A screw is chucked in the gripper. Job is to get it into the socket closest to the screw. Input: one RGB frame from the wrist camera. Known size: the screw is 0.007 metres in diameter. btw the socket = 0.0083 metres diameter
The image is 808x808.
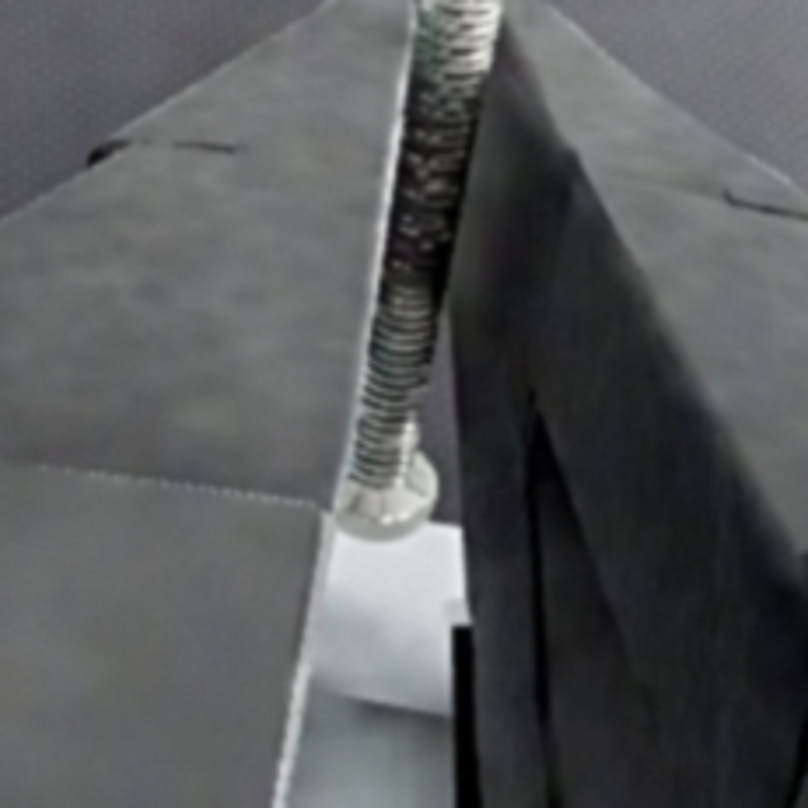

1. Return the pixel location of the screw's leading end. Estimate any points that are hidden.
(367, 512)
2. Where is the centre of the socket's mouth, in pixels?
(512, 621)
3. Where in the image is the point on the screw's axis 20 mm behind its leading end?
(424, 205)
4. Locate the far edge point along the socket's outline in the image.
(512, 599)
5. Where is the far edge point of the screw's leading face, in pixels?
(376, 471)
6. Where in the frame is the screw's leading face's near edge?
(358, 556)
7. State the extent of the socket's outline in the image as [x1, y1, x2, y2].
[437, 597, 586, 647]
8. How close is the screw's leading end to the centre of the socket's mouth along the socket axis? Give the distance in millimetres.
5 mm
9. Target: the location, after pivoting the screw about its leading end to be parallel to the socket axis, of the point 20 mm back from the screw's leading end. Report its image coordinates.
(408, 146)
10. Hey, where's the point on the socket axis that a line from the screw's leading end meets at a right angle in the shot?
(522, 523)
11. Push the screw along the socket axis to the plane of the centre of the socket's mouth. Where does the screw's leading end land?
(356, 611)
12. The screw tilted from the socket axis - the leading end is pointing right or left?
left
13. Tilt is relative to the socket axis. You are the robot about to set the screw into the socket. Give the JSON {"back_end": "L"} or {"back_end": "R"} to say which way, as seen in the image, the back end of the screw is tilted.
{"back_end": "R"}
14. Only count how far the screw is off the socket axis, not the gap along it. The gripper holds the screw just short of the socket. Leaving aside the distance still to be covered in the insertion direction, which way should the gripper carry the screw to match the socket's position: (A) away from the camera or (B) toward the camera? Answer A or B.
A
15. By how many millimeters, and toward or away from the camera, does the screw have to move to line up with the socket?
3 mm away from the camera.
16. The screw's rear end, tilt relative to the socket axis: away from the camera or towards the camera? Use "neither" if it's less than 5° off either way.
towards
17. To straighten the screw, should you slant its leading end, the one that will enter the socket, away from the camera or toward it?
toward
